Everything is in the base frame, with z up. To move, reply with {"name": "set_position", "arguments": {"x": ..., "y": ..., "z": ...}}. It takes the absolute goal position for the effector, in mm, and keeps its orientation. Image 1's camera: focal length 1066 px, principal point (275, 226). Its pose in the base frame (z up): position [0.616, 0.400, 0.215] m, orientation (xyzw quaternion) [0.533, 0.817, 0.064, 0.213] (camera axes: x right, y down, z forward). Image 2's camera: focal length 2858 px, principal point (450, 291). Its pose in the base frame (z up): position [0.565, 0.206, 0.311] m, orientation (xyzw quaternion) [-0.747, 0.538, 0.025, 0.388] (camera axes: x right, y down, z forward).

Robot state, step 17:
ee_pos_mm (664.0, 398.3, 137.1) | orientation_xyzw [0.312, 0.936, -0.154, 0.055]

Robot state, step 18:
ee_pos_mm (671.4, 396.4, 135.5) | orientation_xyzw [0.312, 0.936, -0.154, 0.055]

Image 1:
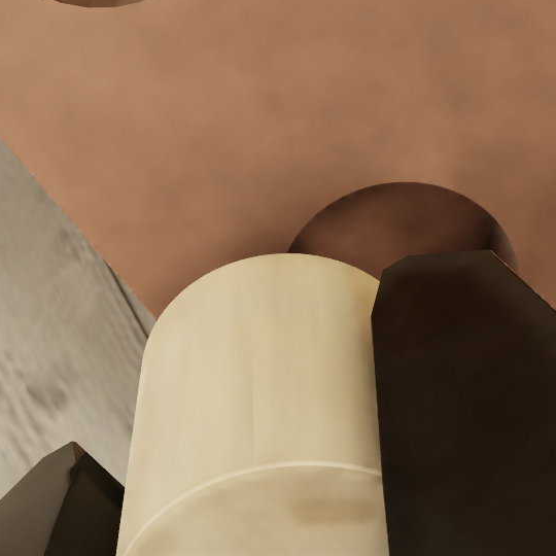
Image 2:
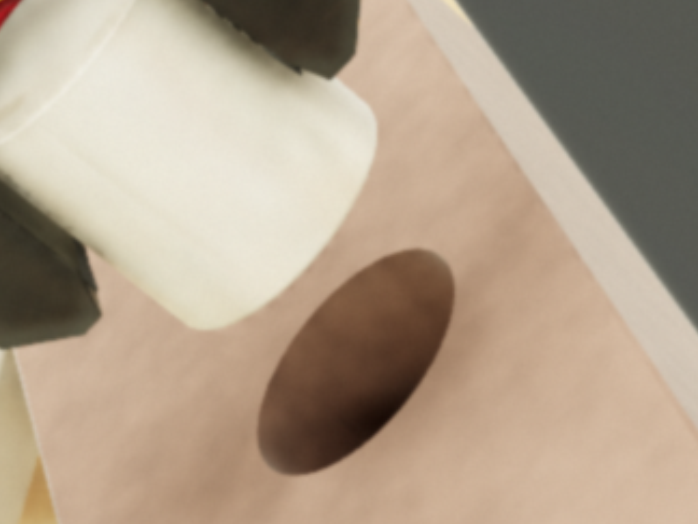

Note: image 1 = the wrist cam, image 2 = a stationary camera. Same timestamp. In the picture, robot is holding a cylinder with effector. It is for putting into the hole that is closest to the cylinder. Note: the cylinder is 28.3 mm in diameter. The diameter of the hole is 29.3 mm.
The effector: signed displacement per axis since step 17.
(7.4, -1.9, -1.6)
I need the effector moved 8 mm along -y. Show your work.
Now at (671.4, 396.4, 135.5)
Move by (0.0, -8.0, 0.0)
x: 671.4 + 0.0 = 671.4
y: 396.4 - 8.0 = 388.4
z: 135.5 + 0.0 = 135.5
Final answer: {"name": "set_position", "arguments": {"x": 671.4, "y": 388.4, "z": 135.5}}
